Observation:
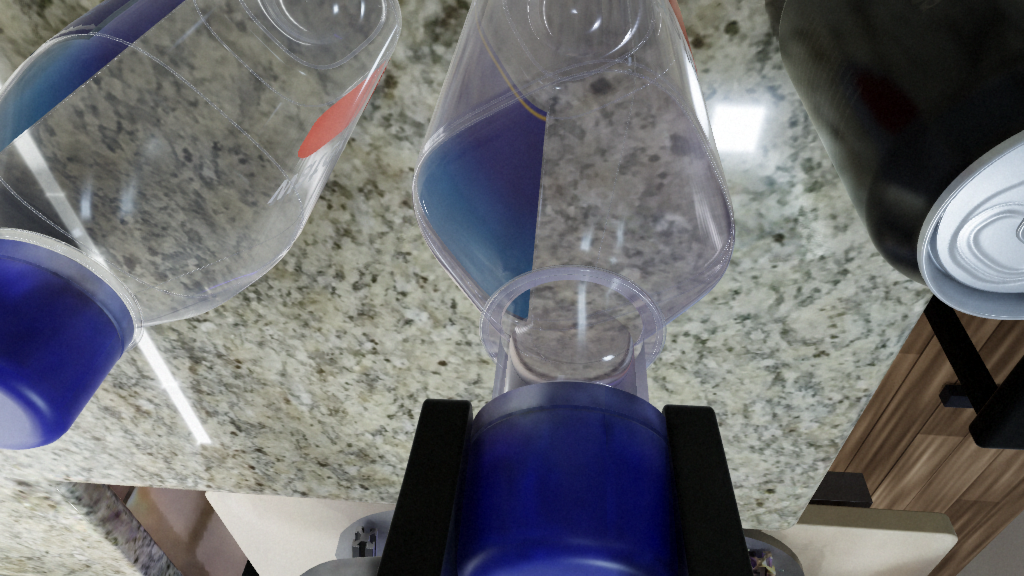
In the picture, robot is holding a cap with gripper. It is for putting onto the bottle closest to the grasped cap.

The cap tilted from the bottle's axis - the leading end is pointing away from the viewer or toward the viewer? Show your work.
Leading end at (570, 437)
20 mm back along its center line: (568, 570)
If it were straight, that would be at (567, 567)
The difference has a component of 4.0 px away from the viewer
At about 3.24 px/mm, that's 4.0 / 3.24 = 1.2 mm
Its back end leans asin(1.2 / 20) = 3° that way, so its leading end points toward the viewer
Answer: Toward

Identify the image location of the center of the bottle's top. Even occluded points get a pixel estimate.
(569, 426)

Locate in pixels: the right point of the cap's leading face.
(671, 441)

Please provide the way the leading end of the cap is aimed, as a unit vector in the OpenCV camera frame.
[0.08, -0.73, 0.68]

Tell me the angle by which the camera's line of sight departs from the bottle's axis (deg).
55

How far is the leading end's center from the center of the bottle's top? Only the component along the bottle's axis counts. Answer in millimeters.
2.3 mm

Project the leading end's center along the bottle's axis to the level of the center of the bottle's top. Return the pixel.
(570, 424)
